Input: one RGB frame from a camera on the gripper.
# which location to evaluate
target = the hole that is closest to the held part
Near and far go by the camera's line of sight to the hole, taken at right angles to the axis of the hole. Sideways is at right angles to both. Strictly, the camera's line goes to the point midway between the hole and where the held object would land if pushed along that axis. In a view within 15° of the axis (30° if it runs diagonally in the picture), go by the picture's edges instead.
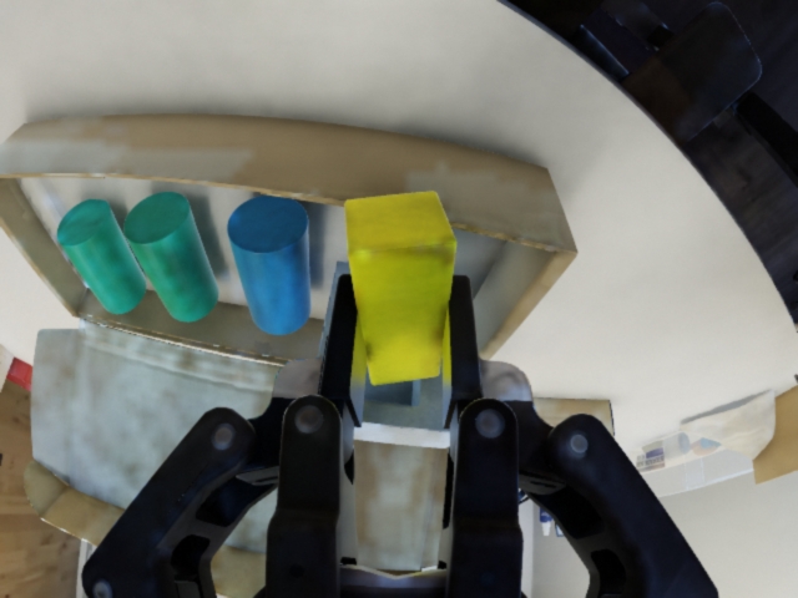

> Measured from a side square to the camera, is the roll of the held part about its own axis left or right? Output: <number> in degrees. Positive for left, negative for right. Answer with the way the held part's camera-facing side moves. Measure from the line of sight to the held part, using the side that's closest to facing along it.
-7
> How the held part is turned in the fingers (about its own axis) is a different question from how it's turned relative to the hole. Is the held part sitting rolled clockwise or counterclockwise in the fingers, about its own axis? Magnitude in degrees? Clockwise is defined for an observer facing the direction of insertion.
11 degrees counterclockwise
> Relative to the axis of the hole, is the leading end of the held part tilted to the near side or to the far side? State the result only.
near side
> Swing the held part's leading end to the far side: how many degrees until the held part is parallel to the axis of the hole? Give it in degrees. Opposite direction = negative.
2
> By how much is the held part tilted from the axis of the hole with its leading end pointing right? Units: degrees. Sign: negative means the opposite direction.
13
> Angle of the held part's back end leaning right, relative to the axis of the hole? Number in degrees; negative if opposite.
-13
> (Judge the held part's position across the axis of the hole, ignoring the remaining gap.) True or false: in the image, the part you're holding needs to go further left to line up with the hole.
True
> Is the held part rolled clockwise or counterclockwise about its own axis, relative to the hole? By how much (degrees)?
12 degrees counterclockwise
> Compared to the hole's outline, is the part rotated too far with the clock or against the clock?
against
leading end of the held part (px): (401, 356)
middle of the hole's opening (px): (385, 371)
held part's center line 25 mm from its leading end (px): (399, 312)
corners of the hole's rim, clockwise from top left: (353, 336), (422, 346), (419, 406), (344, 397)
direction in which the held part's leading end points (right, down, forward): [0.02, 0.64, 0.76]
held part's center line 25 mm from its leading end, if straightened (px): (416, 321)
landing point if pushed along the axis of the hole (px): (394, 371)
